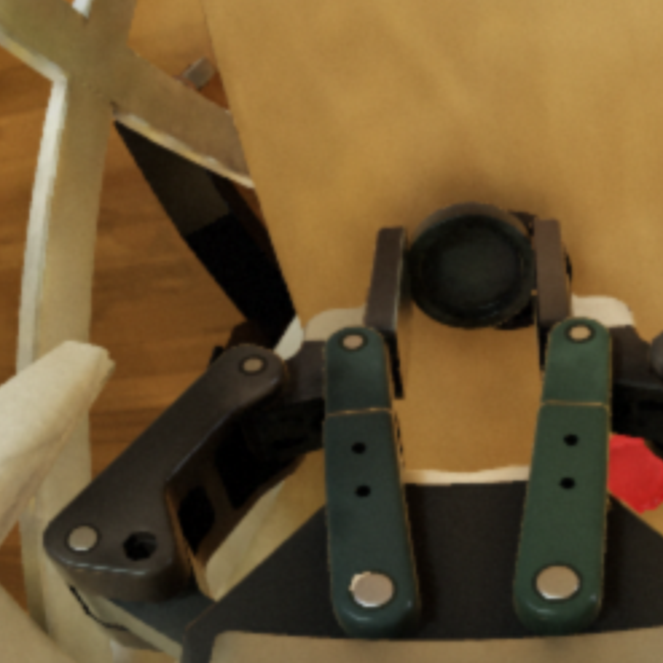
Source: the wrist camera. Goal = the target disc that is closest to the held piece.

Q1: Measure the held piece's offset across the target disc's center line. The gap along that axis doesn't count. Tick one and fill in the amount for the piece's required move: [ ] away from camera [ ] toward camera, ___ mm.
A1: Away from camera, 8.0 mm
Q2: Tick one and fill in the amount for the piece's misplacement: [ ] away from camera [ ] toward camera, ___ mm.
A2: Toward camera, 8.0 mm
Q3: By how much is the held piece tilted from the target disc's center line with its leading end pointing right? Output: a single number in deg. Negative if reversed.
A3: -1
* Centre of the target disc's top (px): (509, 279)
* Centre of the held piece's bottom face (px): (470, 259)
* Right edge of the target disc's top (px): (573, 273)
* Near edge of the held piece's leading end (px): (466, 201)
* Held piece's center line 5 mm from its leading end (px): (471, 269)
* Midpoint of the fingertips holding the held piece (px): (471, 256)
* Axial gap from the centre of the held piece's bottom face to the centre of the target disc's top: 3.1 mm
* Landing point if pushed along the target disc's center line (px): (470, 253)
